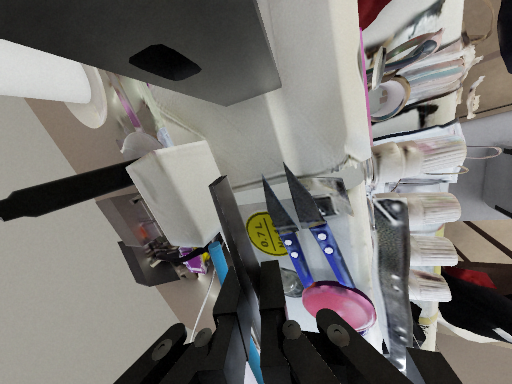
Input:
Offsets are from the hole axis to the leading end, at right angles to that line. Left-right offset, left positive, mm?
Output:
-1.7 mm

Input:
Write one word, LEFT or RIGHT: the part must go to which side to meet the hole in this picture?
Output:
LEFT

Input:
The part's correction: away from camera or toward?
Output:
Toward the camera.

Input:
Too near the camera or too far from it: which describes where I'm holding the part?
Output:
Too far from it.

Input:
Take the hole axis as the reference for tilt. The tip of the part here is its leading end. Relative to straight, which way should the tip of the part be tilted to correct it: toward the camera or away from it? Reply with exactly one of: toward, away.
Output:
away

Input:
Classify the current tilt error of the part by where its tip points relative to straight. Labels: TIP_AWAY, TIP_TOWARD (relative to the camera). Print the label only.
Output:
TIP_TOWARD

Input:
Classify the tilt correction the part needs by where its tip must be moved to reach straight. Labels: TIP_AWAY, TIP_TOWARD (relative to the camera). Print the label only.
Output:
TIP_AWAY
